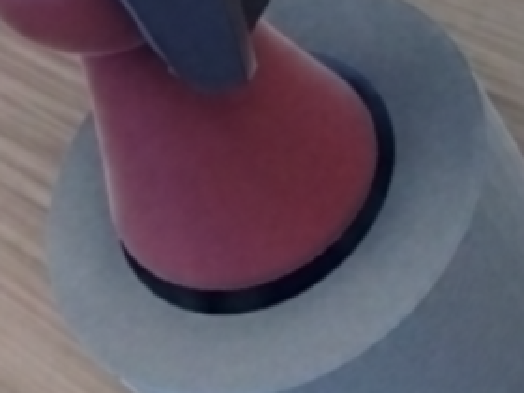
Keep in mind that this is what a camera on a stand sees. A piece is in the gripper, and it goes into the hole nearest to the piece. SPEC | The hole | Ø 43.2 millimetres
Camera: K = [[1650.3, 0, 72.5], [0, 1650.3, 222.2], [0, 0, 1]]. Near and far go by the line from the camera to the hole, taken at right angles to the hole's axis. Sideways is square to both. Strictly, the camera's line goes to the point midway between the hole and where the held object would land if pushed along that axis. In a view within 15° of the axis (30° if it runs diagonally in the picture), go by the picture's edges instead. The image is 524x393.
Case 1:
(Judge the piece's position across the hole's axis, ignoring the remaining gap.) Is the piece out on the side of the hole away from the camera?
No

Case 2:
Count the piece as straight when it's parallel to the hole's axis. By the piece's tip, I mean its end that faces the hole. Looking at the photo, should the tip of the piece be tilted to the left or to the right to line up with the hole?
To the right.

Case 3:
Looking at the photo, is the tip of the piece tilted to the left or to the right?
To the left.

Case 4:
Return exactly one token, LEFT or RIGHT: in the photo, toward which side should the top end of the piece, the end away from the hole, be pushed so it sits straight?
LEFT
